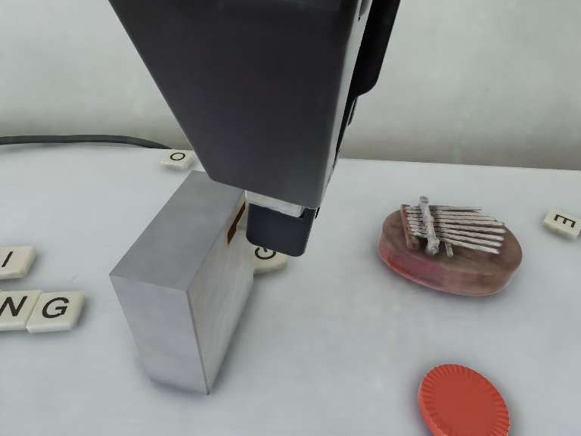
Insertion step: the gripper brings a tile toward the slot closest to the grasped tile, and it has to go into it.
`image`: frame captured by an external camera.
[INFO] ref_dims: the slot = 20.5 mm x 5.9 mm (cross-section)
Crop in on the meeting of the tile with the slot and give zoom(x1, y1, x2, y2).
zoom(190, 170, 290, 270)
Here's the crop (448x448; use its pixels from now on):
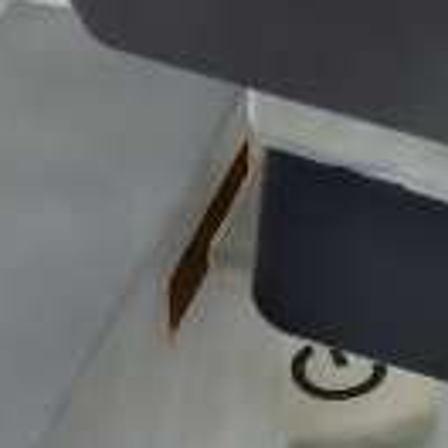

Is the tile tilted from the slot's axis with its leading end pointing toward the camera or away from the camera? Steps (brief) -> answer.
If it were straight, the tile would be seen about 75° from end-on
It's seen about 72° from end-on
Its rear end leans 75 - 72 = 3° toward the camera, so its leading end points away from the camera
=> Away

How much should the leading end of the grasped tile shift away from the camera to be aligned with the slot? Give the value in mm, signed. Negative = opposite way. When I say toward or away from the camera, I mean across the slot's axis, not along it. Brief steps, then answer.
Leading end at [244, 195], slot at [211, 233]
Gap along the axis ≈ 1.6 mm
Pushed straight in, it lands at [226, 192]
Its miss has a component of 7.8 px away from the camera
Scale that way ≈ 3.24 px/mm
Offset = 7.8 / 3.24 = 2.4 mm
=> -2.4

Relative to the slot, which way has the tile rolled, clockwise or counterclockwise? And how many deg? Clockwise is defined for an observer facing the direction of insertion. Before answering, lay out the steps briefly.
Across its leading end, its midline runs from [204, 272] to [281, 124]
Matched to the slot, that would run from [203, 264] to [282, 132]
So it's rolled about 5° counterclockwise
=> Counterclockwise, 5°

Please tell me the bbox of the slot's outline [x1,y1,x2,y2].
[167, 135, 249, 338]

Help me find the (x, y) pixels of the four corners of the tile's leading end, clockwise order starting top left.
[279, 105], [283, 143], [207, 291], [201, 252]

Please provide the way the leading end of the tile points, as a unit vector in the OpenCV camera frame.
[-0.96, -0.17, 0.20]

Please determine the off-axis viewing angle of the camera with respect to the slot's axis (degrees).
74°

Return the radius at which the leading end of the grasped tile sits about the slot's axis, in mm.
4.4 mm
